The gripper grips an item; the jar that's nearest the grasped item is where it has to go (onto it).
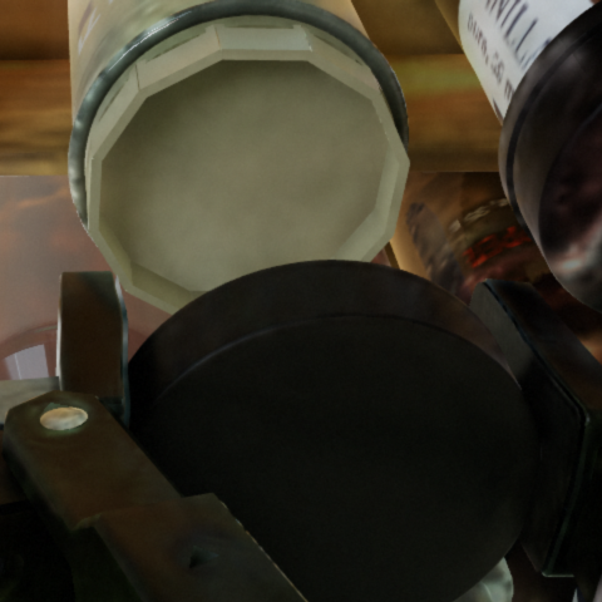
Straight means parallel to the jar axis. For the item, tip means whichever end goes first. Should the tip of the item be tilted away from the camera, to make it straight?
No
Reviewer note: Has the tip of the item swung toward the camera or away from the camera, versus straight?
The tip has swung 4° away from the camera.
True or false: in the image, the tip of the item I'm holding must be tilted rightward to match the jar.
True
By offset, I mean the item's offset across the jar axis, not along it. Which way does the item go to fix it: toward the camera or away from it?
Toward the camera, 14.6 mm.
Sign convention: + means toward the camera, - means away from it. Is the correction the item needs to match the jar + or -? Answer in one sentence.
The correction is +.
